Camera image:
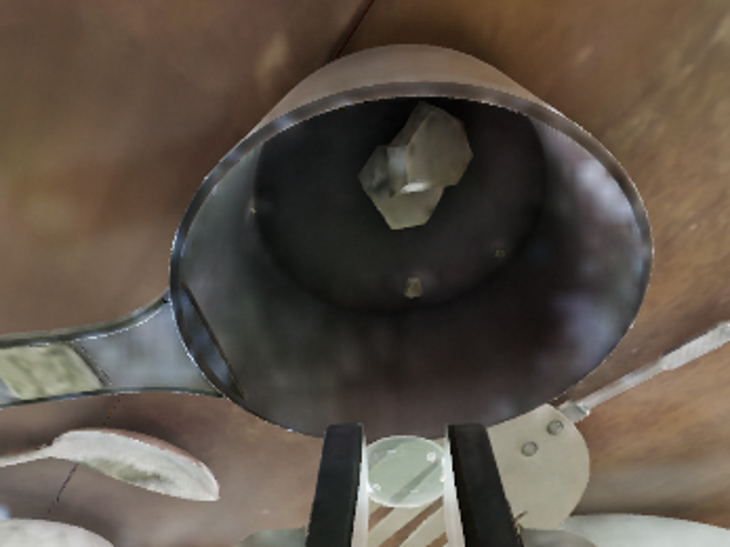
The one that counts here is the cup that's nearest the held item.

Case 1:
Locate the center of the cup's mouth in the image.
(402, 322)
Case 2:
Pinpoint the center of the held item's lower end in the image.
(403, 456)
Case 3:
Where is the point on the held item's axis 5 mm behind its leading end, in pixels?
(403, 479)
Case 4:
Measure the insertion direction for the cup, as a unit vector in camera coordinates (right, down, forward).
[0.05, -0.80, 0.60]
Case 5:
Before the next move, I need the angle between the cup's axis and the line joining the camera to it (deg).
43
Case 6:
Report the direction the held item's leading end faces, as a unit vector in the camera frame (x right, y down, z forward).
[0.04, -0.81, 0.58]
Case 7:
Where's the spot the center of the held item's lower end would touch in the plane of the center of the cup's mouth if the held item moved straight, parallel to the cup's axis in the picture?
(402, 377)
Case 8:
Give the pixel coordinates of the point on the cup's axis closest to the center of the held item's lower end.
(403, 405)
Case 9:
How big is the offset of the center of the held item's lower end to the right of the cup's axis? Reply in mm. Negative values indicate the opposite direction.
-0.1
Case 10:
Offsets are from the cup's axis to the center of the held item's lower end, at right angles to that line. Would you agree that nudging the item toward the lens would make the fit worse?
No
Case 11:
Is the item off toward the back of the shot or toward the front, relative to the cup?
Toward the back
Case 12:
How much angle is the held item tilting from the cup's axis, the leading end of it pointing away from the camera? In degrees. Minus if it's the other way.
-1
